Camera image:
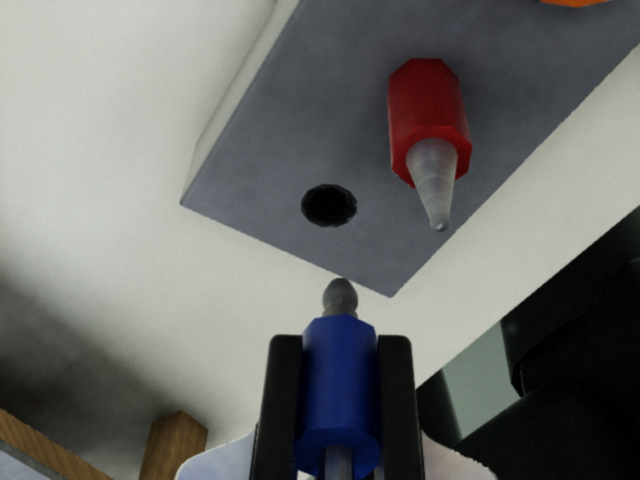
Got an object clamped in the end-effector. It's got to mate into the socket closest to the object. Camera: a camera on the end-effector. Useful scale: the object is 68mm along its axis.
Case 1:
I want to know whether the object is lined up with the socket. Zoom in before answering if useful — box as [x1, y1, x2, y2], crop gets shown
[180, 100, 490, 410]
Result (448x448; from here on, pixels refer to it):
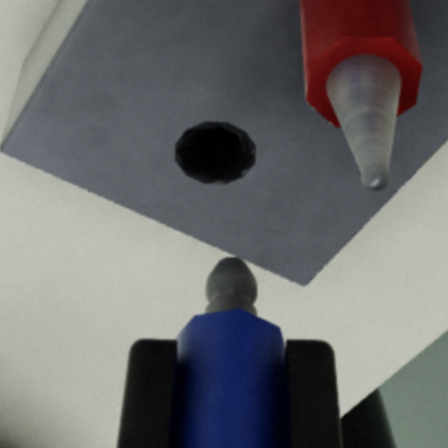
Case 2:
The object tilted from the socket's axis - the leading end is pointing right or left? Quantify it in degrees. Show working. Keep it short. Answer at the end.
Leading end at x=231, y=267
30 mm back along its center line: x=228, y=413
If it were straight, that would be at x=228, y=424
The difference has a component of 0.6 px left
At about 7.34 px/mm, that's 0.6 / 7.34 = 0.1 mm
Its back end leans asin(0.1 / 30) = 0° that way
Answer: 0°
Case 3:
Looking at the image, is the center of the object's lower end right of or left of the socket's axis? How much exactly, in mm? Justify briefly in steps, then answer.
Leading end at x=231, y=267, socket at x=215, y=153
Gap along the axis ≈ 35.0 mm
Pushed straight in, it lands at x=234, y=130
Its miss has a component of 18.3 px right
Scale that way ≈ 5.42 px/mm
Offset = 18.3 / 5.42 = 3.4 mm
Answer: 3.4 mm right
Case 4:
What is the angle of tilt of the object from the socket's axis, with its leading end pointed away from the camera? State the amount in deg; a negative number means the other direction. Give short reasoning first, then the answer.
Leading end at x=231, y=267
30 mm back along its center line: x=228, y=413
If it were straight, that would be at x=228, y=424
The difference has a component of 10.5 px closer to the camera
At about 4.41 px/mm, that's 10.5 / 4.41 = 2.4 mm
Its back end leans asin(2.4 / 30) = 5° that way, so its leading end points farther from the camera
Answer: 5
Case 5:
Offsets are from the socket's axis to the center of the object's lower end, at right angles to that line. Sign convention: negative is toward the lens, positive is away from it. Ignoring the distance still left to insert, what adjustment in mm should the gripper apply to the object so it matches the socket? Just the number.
5.7
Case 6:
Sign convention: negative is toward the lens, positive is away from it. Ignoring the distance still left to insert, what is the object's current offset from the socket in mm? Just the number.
-5.7
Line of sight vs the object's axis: 41°
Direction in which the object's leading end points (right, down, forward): [0.04, -0.61, 0.79]
